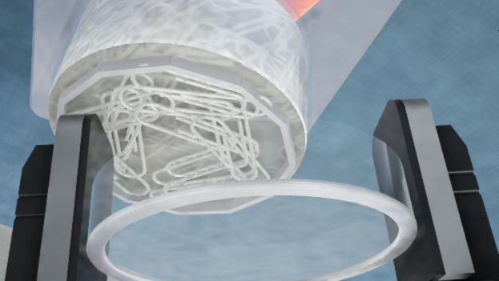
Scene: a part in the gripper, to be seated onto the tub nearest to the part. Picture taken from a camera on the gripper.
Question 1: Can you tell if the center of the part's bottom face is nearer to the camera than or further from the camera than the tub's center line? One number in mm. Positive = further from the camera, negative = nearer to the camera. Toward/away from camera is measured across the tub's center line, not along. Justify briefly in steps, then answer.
Leading end at (248, 197), tub at (174, 153)
Gap along the axis ≈ 13.2 mm
Pushed straight on, it lands at (253, 145)
Its miss has a component of 19.0 px nearer to the camera
Scale that way ≈ 2.71 px/mm
Offset = 19.0 / 2.71 = 7.0 mm
So: -7.0
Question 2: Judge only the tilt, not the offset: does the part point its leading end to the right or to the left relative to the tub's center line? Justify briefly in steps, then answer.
Leading end at (248, 197)
10 mm back along its center line: (252, 245)
If it were straight, that would be at (244, 241)
The difference has a component of 8.5 px to the right
At about 5.21 px/mm, that's 8.5 / 5.21 = 1.6 mm
Its back end leans asin(1.6 / 10) = 9° that way, so its leading end points to the left
So: left
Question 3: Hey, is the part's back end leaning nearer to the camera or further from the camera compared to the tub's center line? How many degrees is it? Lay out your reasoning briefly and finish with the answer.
Leading end at (248, 197)
10 mm back along its center line: (252, 245)
If it were straight, that would be at (244, 241)
The difference has a component of 3.3 px further from the camera
At about 2.5 px/mm, that's 3.3 / 2.5 = 1.3 mm
Its back end leans asin(1.3 / 10) = 7° that way, so its leading end points nearer to the camera
So: 7 degrees further
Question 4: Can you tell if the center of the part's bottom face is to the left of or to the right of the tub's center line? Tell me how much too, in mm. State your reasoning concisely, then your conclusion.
Leading end at (248, 197), tub at (174, 153)
Gap along the axis ≈ 13.2 mm
Pushed straight on, it lands at (253, 145)
Its miss has a component of 76.6 px to the right
Scale that way ≈ 4.52 px/mm
Offset = 76.6 / 4.52 = 16.9 mm
So: 16.9 mm right
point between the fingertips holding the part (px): (244, 134)
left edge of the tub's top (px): (53, 135)
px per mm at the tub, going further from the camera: 2.6
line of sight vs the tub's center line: 54 degrees
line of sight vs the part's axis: 67 degrees
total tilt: 12 degrees
